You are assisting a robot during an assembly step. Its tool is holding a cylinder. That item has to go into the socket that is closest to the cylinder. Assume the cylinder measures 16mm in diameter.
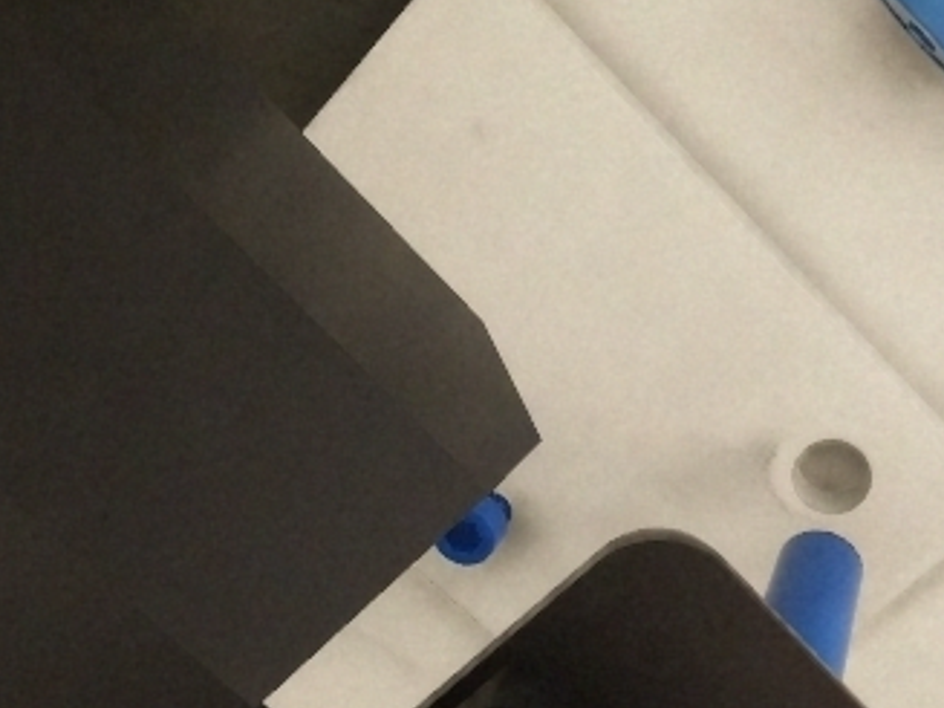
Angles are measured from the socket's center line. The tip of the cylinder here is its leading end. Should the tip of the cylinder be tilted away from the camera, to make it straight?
Yes
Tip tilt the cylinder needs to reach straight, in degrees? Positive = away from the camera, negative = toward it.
+7°
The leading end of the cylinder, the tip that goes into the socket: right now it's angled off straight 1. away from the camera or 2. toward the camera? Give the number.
2
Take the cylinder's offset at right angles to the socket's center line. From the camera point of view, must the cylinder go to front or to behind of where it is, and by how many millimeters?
To front, 6.3 mm
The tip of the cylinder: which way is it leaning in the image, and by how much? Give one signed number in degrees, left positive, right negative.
-5°
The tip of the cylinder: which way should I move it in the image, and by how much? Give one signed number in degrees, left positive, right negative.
5°
